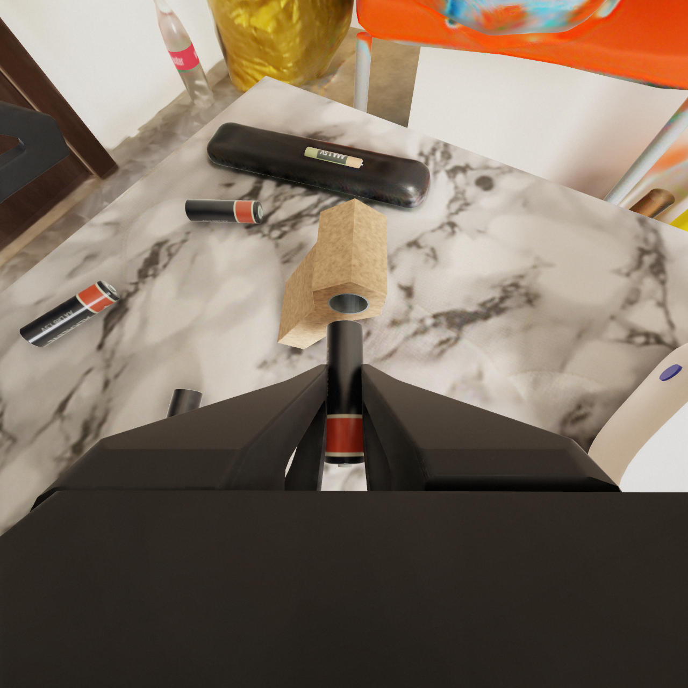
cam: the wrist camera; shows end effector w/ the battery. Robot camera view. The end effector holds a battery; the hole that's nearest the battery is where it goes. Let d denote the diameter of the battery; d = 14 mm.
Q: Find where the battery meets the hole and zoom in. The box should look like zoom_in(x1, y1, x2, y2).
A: zoom_in(200, 240, 450, 490)
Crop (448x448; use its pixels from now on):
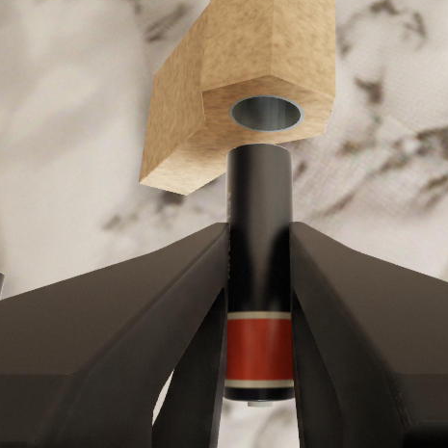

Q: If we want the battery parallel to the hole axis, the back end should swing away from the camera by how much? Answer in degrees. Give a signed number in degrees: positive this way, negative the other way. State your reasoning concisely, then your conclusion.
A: If it were straight, the battery would be seen about 65° from end-on
It's seen about 69° from end-on
Its back end leans 69 - 65 = 4° further from the camera, so its leading end points nearer to the camera
Final answer: -4

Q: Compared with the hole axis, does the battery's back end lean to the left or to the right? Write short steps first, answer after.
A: Leading end at x=259, y=154
50 mm back along its center line: x=260, y=405
If it were straight, that would be at x=244, y=406
The difference has a component of 15.4 px to the right
At about 5.47 px/mm, that's 15.4 / 5.47 = 2.8 mm
Its back end leans asin(2.8 / 50) = 3° that way, so its leading end points to the left
Final answer: right

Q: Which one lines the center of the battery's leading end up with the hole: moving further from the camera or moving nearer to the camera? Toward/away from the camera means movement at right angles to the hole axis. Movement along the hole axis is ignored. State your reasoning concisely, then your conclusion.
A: Leading end at x=259, y=154, hole at x=266, y=114
Gap along the axis ≈ 10.2 mm
Pushed straight in, it lands at x=261, y=112
Its miss has a component of 2.3 px nearer to the camera
Scale that way ≈ 2.23 px/mm
Offset = 2.3 / 2.23 = 1.0 mm
Final answer: further

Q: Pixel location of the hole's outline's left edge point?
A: x=231, y=112

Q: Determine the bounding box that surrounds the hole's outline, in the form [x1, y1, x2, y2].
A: [232, 96, 300, 130]

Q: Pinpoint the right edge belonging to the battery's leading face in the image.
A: x=291, y=154

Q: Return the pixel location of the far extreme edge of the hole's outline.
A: x=265, y=130

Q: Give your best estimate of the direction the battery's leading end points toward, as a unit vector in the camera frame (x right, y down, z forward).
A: [0.00, -0.95, 0.30]

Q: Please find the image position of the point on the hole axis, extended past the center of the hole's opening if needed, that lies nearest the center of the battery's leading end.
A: x=264, y=156
